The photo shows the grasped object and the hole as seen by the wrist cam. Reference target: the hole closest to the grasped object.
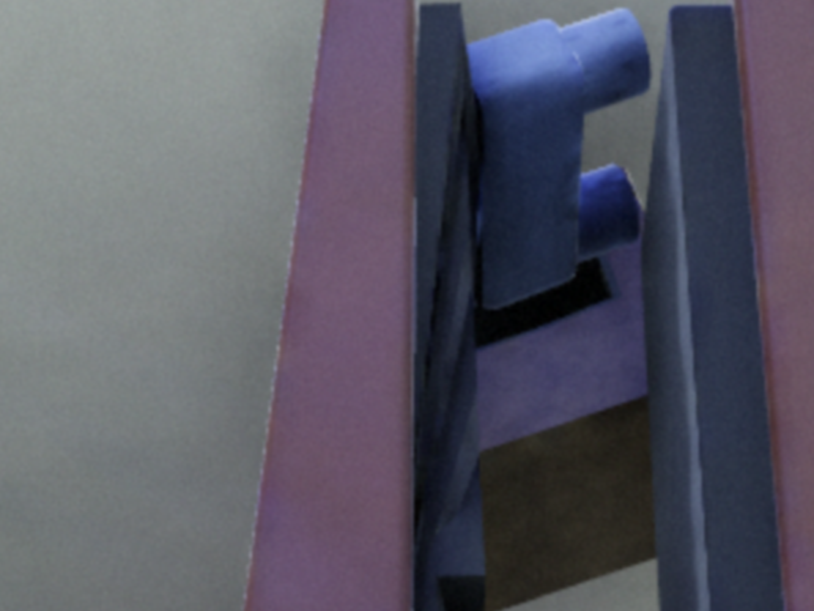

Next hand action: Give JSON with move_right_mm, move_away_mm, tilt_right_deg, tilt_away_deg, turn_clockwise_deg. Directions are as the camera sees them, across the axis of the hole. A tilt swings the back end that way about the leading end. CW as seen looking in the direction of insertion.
{"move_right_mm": -1.9, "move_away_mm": 6.6, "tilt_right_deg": -11, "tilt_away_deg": 6, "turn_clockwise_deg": 10}
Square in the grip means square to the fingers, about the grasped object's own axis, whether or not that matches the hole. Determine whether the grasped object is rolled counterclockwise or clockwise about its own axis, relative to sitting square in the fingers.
counterclockwise
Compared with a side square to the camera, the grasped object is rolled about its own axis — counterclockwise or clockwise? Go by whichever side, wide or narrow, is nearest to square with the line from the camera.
counterclockwise
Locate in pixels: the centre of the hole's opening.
(521, 294)
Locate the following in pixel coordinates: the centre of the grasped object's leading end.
(545, 263)
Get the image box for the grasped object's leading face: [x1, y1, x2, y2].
[456, 216, 632, 320]
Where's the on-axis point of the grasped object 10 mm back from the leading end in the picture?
(548, 148)
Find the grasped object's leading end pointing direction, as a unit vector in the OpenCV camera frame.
[0.02, 0.70, 0.71]
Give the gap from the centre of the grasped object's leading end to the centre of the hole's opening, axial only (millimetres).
9.3
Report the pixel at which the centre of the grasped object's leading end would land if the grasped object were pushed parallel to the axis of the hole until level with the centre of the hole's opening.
(575, 366)
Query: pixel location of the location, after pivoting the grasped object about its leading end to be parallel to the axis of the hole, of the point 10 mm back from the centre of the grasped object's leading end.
(509, 143)
